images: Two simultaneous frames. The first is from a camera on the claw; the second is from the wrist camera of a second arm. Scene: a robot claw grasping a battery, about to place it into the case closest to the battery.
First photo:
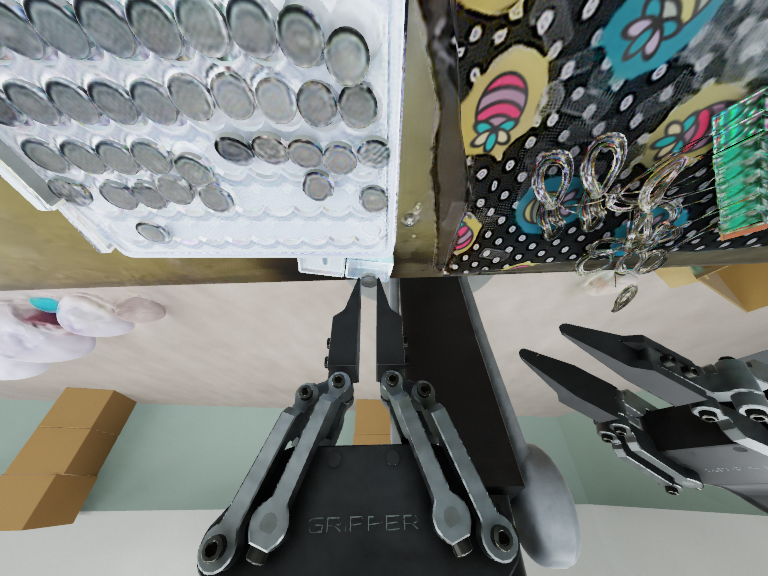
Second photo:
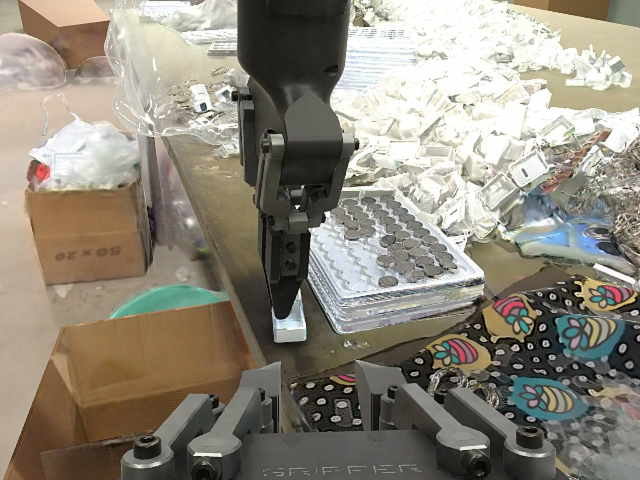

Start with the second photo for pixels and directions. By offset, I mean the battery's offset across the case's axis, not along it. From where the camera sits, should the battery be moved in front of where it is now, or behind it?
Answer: behind
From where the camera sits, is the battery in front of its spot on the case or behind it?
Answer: in front
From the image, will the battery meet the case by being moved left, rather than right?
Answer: No
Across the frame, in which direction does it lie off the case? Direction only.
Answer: left
